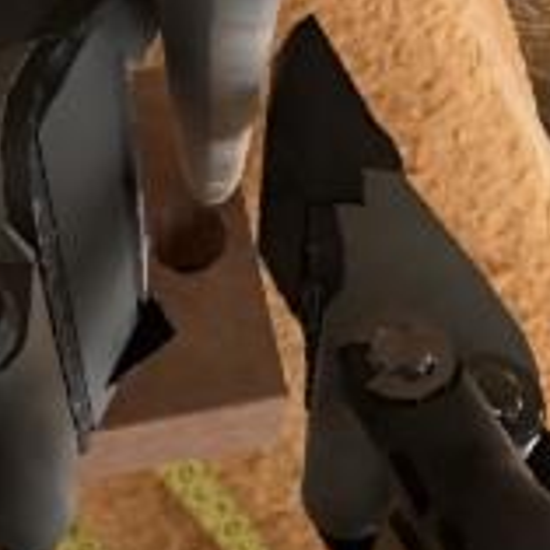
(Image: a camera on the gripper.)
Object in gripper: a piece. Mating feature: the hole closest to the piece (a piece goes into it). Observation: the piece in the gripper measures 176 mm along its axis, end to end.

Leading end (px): (211, 180)
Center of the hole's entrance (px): (187, 236)
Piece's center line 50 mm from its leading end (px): (213, 130)
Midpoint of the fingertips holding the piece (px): (218, 68)
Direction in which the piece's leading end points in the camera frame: [-0.02, 0.13, 0.99]
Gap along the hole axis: 3.8 mm
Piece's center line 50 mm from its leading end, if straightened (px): (211, 40)
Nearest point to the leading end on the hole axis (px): (187, 229)
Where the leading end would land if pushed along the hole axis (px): (211, 189)

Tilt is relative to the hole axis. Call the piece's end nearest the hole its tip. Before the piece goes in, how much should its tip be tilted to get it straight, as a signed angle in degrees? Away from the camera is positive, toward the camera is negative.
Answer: -18°

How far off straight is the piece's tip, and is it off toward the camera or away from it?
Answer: 18°, away from the camera

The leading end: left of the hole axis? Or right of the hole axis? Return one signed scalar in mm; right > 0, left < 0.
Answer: 5.1

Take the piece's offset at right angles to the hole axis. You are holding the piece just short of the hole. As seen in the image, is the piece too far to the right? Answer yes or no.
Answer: Yes

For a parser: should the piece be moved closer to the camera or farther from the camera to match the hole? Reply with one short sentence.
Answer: It should be moved closer to the camera.

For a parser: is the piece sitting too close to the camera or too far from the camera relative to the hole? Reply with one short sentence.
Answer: It is too far from the camera.
